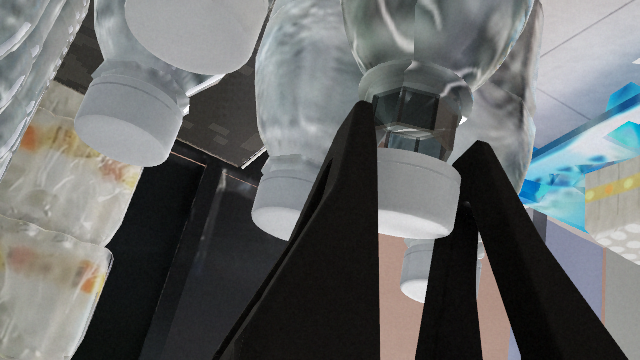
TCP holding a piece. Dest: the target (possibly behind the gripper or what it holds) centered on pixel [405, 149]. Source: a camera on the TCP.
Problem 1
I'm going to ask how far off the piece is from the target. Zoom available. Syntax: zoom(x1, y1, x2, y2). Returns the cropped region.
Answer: zoom(330, 100, 490, 260)
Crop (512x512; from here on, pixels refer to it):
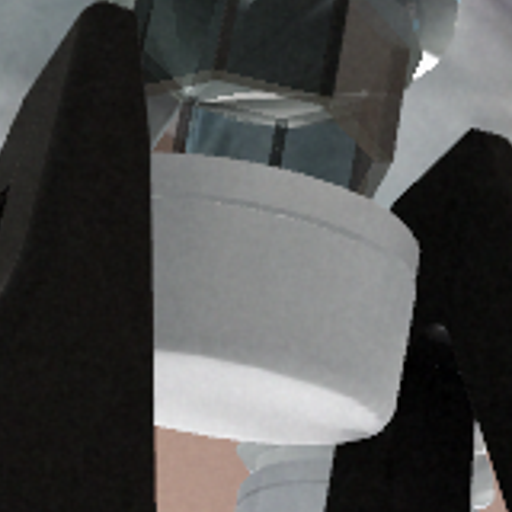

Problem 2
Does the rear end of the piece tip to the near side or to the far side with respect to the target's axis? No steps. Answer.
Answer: far side

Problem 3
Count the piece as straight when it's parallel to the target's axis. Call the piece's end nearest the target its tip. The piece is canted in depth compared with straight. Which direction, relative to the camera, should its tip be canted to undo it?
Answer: Away from the camera

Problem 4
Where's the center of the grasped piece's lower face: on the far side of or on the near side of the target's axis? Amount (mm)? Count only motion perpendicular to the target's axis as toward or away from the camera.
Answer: 1.6 mm to the near side

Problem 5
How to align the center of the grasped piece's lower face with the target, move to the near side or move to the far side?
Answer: far side
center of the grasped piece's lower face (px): x=231, y=218
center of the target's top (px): x=241, y=157
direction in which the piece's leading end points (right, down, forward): [0.20, -0.94, 0.26]
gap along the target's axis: 6.6 mm
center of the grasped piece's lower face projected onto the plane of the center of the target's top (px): x=244, y=146
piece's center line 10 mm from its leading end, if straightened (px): x=209, y=334
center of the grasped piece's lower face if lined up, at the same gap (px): x=228, y=228
